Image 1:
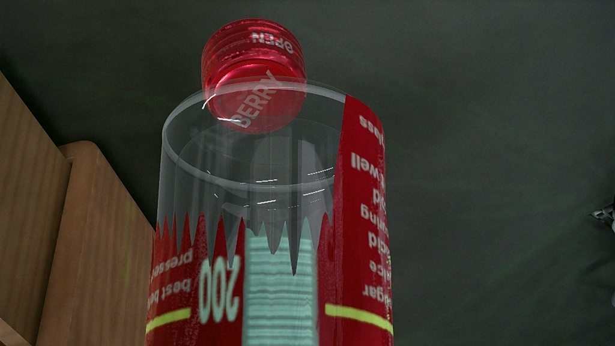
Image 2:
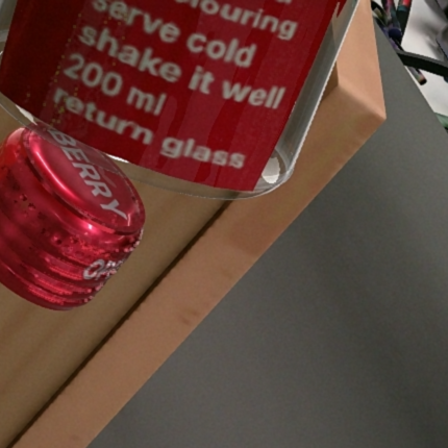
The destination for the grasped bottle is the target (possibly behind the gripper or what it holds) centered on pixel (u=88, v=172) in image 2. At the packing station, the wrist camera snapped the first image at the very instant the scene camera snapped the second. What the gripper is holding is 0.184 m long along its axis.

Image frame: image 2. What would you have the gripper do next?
Swing the grasped bottle's back end 18.3 degrees right and 4.5 degrees to the near side, pivoting on its leading end. Shift the grasped bottle 4 mm to the far side. Then push it straight on.
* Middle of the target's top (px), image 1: (256, 101)
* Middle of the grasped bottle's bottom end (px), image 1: (273, 128)
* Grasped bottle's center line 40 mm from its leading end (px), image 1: (270, 284)
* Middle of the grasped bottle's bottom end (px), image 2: (126, 132)
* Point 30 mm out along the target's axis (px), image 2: (202, 39)
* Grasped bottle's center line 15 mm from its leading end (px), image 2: (160, 46)
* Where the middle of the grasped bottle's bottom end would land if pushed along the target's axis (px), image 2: (84, 180)
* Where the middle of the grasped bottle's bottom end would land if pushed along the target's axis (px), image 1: (270, 99)
